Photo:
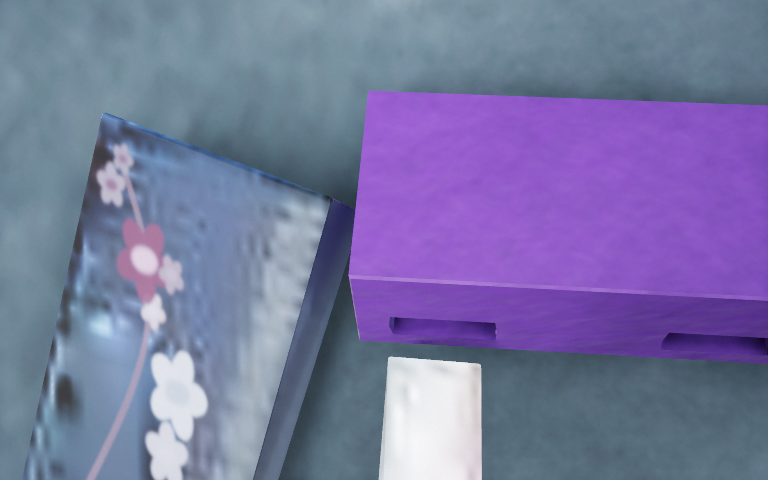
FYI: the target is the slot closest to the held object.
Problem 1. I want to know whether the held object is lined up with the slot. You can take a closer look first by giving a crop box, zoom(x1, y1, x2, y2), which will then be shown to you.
zoom(290, 240, 530, 480)
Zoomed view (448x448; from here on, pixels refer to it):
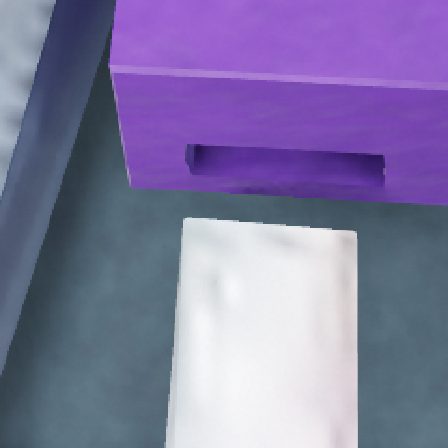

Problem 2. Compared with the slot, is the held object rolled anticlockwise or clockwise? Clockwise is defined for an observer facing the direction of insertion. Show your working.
Across its leading end, its midline runs from (182, 226) to (355, 242)
Matched to the slot, that would run from (181, 230) to (356, 238)
So it's rolled about 7° clockwise
So: clockwise
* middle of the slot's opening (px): (285, 165)
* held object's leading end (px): (268, 234)
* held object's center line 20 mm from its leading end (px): (262, 408)
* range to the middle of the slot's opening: 18.4 cm
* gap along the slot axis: 8.6 mm
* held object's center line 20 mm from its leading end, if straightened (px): (260, 409)
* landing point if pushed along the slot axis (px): (272, 164)
